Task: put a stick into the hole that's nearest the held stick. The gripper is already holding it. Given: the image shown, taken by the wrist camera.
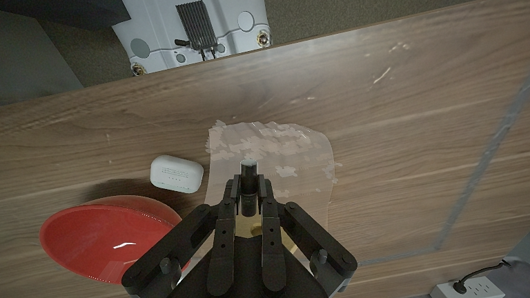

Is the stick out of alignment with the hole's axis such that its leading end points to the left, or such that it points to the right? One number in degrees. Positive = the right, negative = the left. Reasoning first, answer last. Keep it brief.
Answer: Leading end at [248, 212]
50 mm back along its center line: [249, 172]
If it were straight, that would be at [250, 176]
The difference has a component of 1.6 px to the left
At about 0.98 px/mm, that's 1.6 / 0.98 = 1.6 mm
Its tail end leans asin(1.6 / 50) = 2° that way, so its leading end points to the right
Final answer: +2
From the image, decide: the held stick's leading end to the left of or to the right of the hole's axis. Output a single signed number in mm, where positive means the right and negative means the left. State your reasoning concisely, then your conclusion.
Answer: Leading end at [248, 212], hole at [258, 230]
Gap along the axis ≈ 31.8 mm
Pushed straight in, it lands at [248, 230]
Its miss has a component of 10.2 px to the left
Scale that way ≈ 0.81 px/mm
Offset = 10.2 / 0.81 = 12.6 mm
Final answer: -12.6
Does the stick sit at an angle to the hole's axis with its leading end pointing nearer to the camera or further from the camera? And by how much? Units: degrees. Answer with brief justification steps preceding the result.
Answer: If it were straight, the stick would be seen about 41° from end-on
It's seen about 50° from end-on
Its tail end leans 50 - 41 = 9° further from the camera, so its leading end points nearer to the camera
Final answer: nearer, 9 degrees
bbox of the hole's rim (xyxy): [250, 222, 266, 237]
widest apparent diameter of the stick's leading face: 16 px
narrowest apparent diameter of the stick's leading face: 11 px
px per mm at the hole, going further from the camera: 0.7
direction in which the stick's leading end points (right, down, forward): [-0.04, 0.95, 0.30]
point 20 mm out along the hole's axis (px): [259, 219]
